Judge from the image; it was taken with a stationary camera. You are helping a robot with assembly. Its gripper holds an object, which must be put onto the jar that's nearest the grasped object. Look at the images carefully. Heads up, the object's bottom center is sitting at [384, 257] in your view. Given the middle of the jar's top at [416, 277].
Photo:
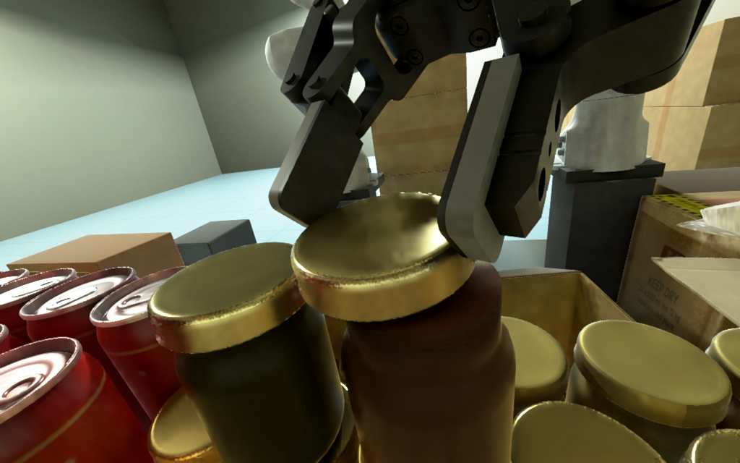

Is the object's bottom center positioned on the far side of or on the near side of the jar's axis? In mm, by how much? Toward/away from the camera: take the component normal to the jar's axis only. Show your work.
Bottom at [384, 257], jar at [416, 277]
Gap along the axis ≈ 4.6 mm
Pushed straight on, it lands at [386, 271]
Its miss has a component of 9.9 px to the far side
Scale that way ≈ 1.8 px/mm
Offset = 9.9 / 1.8 = 5.5 mm
=> 5.5 mm to the far side
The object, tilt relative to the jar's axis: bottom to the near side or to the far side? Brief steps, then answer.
If it were straight, the object would be seen about 63° from end-on
It's seen about 58° from end-on
Its rear end leans 63 - 58 = 5° to the near side, so its bottom points to the far side
=> far side
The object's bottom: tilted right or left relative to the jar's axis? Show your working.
Bottom at [384, 257]
10 mm back along its center line: [377, 227]
If it were straight, that would be at [380, 225]
The difference has a component of 2.6 px left
At about 3.59 px/mm, that's 2.6 / 3.59 = 0.7 mm
Its rear end leans asin(0.7 / 10) = 4° that way, so its bottom points right
=> right
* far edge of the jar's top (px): [409, 245]
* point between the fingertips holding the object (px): [367, 215]
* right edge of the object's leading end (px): [473, 241]
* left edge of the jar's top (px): [339, 285]
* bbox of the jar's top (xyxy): [340, 244, 503, 333]
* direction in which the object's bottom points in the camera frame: [0.22, 0.87, 0.44]
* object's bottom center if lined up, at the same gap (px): [415, 263]
